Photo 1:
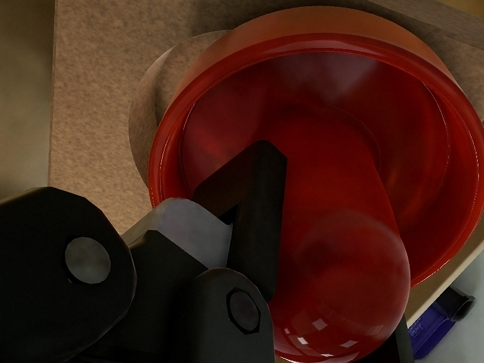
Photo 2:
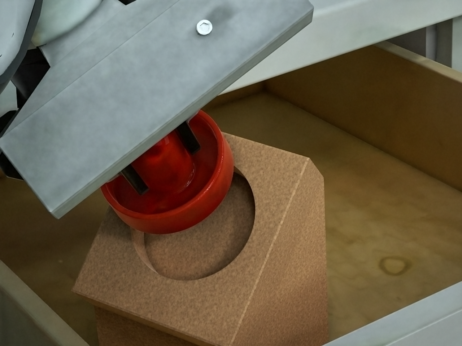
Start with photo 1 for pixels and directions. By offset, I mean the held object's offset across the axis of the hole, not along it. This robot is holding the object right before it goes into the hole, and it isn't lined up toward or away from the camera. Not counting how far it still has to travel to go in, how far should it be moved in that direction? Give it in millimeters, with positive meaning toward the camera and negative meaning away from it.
-15 mm

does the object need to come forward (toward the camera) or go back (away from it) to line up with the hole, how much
back, 15 mm

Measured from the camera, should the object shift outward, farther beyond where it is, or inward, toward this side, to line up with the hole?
Outward

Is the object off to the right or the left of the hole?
It's off to the right.

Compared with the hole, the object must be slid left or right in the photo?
Left

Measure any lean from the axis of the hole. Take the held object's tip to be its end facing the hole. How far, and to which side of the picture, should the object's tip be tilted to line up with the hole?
8° to the right

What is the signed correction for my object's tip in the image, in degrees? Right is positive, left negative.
8°
